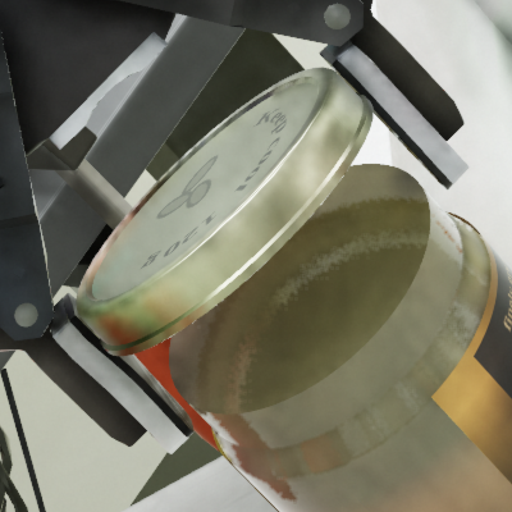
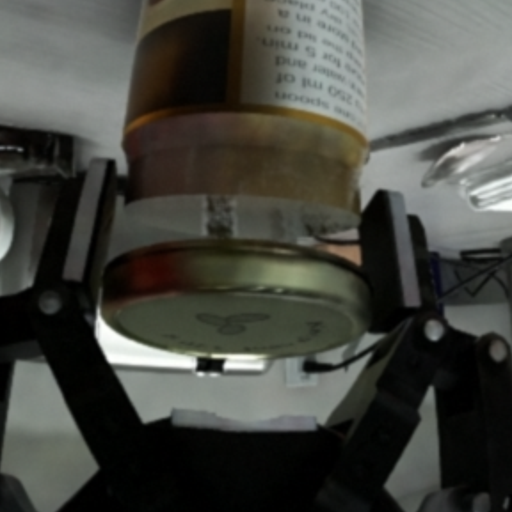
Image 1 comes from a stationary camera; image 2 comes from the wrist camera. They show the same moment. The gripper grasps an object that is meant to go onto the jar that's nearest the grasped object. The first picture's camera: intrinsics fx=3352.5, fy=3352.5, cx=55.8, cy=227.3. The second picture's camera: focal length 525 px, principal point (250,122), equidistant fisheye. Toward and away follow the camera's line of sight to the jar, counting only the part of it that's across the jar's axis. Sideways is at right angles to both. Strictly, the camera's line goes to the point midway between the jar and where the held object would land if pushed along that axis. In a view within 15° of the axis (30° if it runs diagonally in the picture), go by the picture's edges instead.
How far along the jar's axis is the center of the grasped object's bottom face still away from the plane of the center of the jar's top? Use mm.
20.8 mm

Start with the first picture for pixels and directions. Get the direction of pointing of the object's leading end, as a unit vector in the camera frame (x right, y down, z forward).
[0.68, 0.70, 0.20]

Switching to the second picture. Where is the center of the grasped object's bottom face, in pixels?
(236,294)

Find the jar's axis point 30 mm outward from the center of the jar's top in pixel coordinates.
(236,326)

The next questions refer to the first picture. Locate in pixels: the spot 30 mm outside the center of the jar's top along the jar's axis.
(213,196)

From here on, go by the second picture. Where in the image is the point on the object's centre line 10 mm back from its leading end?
(235,328)

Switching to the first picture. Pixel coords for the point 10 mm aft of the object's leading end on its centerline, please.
(206,192)

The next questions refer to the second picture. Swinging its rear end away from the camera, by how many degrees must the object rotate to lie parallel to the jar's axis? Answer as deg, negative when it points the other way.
17

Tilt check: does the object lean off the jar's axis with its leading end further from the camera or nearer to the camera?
Further

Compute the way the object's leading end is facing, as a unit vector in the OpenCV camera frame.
[0.02, -0.79, 0.62]

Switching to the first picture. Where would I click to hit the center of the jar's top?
(297,286)

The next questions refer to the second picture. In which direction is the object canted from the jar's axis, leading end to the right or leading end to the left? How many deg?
1 degree left

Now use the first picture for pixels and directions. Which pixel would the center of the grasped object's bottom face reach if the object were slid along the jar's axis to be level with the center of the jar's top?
(296,289)

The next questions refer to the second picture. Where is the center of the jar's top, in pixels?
(241,221)

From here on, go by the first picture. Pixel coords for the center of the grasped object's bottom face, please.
(238,226)

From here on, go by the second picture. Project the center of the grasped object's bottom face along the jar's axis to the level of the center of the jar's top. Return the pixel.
(240,221)

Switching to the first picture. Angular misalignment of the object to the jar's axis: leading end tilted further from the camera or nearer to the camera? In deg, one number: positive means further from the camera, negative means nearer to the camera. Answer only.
-17
